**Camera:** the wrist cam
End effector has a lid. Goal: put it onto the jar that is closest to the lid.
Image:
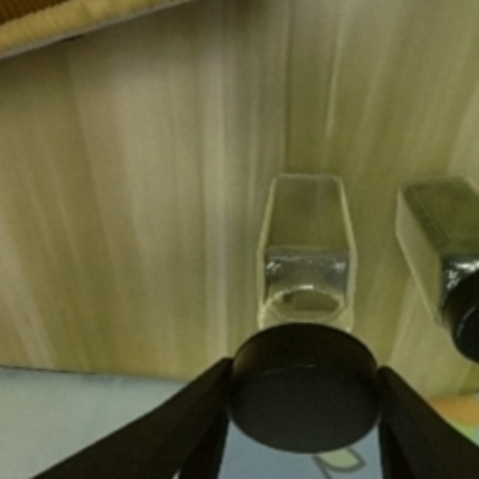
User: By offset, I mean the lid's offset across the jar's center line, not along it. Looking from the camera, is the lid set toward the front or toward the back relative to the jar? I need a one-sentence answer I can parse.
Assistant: It is set toward the front.
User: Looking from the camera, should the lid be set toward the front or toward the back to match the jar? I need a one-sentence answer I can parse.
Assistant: It should be set toward the back.
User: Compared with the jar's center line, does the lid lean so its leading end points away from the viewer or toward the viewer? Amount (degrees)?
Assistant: toward, 1°
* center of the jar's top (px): (305, 323)
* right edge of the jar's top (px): (354, 323)
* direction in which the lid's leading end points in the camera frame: [0.04, -0.54, 0.84]
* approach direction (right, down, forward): [0.02, -0.52, 0.85]
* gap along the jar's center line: 32 mm
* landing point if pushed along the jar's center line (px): (305, 303)
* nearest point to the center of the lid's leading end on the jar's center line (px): (304, 394)
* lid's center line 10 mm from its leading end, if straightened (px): (304, 403)
